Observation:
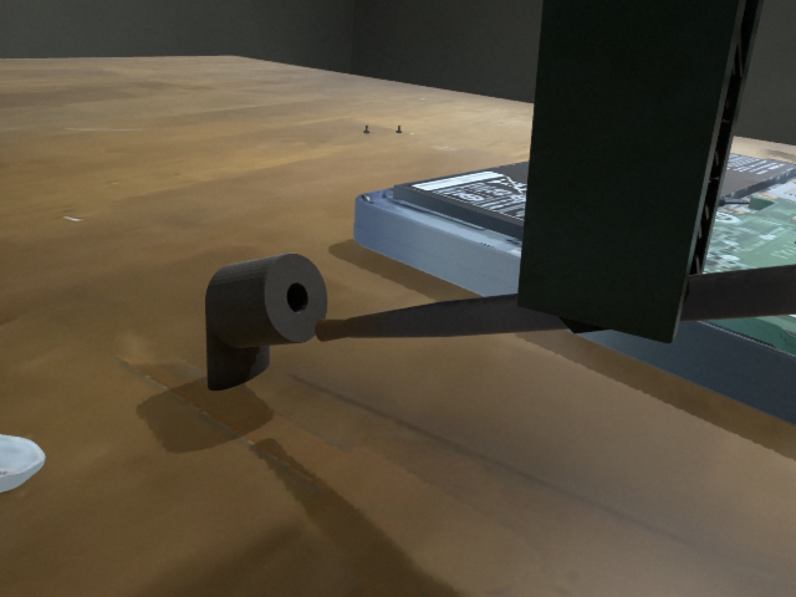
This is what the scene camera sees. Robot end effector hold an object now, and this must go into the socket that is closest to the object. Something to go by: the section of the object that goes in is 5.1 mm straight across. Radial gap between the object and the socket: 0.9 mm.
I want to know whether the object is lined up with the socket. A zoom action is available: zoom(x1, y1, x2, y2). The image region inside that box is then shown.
zoom(270, 260, 470, 460)
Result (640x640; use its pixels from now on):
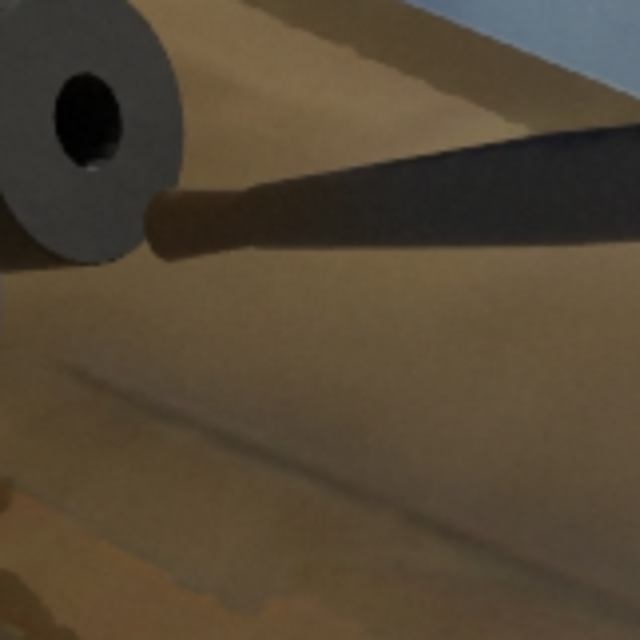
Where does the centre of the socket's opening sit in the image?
(88, 120)
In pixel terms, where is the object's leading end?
(168, 225)
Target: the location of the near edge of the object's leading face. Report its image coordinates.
(143, 229)
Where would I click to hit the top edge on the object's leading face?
(164, 188)
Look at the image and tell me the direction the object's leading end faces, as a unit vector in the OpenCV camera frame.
[-0.81, 0.09, 0.57]
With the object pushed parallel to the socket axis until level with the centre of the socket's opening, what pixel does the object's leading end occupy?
(102, 231)
